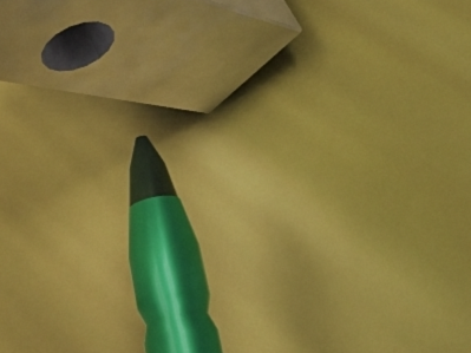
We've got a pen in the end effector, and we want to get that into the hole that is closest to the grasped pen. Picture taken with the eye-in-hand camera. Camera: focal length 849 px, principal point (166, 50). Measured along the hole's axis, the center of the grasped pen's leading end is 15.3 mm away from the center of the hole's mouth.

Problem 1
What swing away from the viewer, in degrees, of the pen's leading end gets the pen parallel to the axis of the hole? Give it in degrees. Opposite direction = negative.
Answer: 4
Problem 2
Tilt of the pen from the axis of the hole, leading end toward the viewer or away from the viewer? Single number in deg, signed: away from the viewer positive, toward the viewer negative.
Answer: -4
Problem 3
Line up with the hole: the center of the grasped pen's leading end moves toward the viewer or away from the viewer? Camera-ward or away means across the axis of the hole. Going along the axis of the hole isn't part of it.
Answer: Toward
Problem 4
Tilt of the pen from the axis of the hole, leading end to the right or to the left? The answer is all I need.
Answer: Right
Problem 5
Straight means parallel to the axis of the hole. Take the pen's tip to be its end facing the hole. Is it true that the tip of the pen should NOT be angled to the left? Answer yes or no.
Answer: no
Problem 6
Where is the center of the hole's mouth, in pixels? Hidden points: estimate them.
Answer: (78, 47)
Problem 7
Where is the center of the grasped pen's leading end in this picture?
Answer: (141, 138)
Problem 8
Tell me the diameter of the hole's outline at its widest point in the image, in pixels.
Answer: 79 px
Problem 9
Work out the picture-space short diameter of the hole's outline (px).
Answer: 43 px
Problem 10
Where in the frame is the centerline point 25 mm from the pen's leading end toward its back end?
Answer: (180, 337)
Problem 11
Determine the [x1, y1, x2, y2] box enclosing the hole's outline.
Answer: [41, 21, 114, 71]
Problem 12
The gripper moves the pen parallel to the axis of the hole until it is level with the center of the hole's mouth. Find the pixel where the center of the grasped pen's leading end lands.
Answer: (99, 46)
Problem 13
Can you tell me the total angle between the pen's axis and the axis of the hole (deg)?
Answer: 13°
